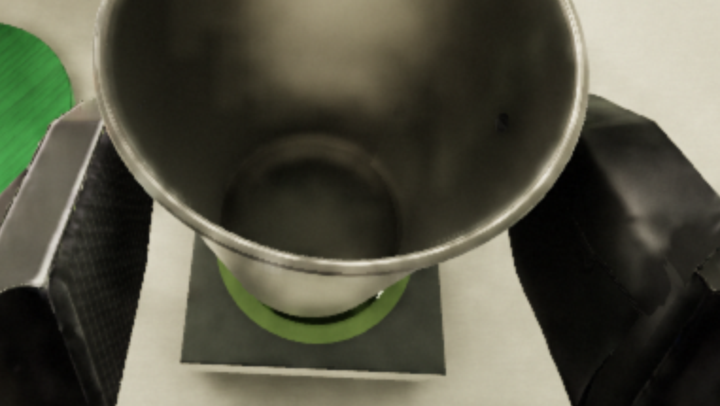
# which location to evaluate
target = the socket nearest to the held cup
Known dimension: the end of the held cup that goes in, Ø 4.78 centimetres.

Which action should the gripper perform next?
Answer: Move the held cup 3.2 mm right and 5.0 mm up in the image. Then slide it straight in.
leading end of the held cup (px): (310, 224)
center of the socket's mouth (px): (315, 238)
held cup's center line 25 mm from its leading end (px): (316, 189)
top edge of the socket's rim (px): (313, 162)
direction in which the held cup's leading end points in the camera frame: [-0.02, 0.45, 0.89]
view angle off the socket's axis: 15.4°
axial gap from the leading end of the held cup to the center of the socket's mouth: 32.2 mm
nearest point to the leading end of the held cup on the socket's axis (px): (323, 205)
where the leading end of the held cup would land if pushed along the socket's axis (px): (304, 255)
